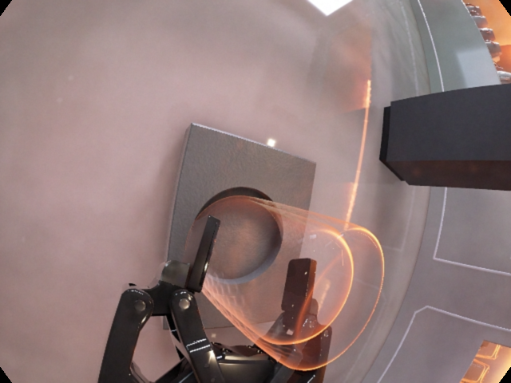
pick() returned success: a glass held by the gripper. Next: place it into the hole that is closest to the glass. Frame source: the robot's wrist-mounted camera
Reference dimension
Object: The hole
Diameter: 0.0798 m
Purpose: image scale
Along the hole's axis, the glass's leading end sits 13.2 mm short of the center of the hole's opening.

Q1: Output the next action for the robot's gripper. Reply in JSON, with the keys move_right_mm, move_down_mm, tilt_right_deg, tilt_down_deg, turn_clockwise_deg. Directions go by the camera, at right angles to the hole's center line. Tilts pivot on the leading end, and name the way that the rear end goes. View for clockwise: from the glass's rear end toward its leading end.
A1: {"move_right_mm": 8.2, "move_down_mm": -4.3, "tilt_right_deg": -1, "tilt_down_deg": 2, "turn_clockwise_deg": 0}
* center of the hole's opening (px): [241, 238]
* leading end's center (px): [238, 249]
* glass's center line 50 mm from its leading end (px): [279, 273]
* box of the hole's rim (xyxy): [190, 187, 283, 284]
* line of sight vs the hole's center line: 29°
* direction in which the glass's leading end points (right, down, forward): [-0.49, -0.01, 0.87]
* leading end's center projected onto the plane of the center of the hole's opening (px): [231, 244]
